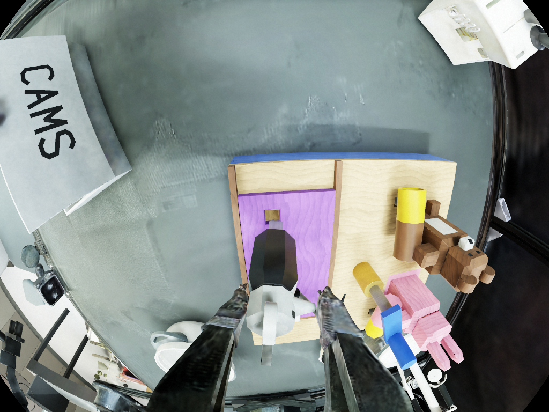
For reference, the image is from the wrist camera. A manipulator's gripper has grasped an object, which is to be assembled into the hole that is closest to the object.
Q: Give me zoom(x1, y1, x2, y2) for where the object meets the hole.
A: zoom(220, 180, 320, 280)
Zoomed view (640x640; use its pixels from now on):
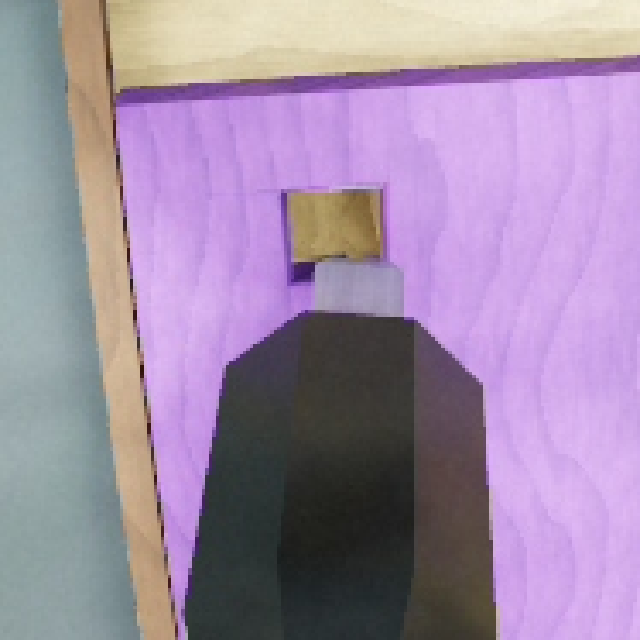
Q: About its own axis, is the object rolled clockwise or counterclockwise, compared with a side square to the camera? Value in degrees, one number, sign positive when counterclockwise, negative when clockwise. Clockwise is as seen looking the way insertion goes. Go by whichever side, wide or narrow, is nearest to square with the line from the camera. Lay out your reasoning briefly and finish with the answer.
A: Across its leading end, its midline runs from (323, 279) to (392, 285)
Square to the camera, that would run from (323, 280) to (392, 284)
So it's rolled about 1° clockwise
Answer: -1
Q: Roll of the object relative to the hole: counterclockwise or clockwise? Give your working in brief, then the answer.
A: Across its leading end, its midline runs from (323, 279) to (392, 285)
Matched to the hole, that would run from (323, 282) to (392, 282)
So it's rolled about 6° clockwise
Answer: Clockwise
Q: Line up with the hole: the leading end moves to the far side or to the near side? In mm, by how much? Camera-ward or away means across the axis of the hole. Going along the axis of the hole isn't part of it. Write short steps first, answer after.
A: Leading end at (357, 282), hole at (336, 236)
Gap along the axis ≈ 3.6 mm
Pushed straight in, it lands at (355, 269)
Its miss has a component of 35.2 px to the far side
Scale that way ≈ 7.69 px/mm
Offset = 35.2 / 7.69 = 4.6 mm
Answer: Near side, 4.6 mm
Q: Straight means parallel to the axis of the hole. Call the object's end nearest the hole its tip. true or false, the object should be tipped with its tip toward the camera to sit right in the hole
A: false
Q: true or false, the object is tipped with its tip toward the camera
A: true
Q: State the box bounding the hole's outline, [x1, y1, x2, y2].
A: [284, 187, 387, 285]
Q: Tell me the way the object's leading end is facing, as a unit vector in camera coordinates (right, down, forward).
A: [0.04, -0.50, 0.87]
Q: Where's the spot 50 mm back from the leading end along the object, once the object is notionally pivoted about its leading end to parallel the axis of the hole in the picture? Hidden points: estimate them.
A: (407, 537)
